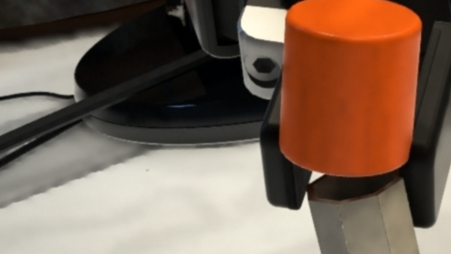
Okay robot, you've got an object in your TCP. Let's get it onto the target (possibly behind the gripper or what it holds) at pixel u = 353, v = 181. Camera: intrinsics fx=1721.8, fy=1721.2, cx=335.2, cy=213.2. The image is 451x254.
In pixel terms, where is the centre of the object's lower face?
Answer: (345, 151)

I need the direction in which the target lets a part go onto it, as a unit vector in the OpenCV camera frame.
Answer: [0.21, 0.90, 0.39]

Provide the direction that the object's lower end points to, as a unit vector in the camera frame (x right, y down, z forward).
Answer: [-0.06, 0.90, 0.43]

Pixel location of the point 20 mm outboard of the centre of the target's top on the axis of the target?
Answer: (330, 82)

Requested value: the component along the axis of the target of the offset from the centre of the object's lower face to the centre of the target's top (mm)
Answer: 6.1 mm

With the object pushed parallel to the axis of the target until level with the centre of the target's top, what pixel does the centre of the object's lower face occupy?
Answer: (352, 181)

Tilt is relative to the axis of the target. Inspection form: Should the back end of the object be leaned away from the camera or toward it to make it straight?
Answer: The back end should be leaned 3° away from the camera.

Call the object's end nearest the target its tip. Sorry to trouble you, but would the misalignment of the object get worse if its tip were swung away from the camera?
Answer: Yes

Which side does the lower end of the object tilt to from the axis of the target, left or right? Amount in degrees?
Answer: left, 16 degrees

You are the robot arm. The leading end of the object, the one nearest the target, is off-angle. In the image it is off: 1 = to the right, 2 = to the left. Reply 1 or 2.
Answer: 2
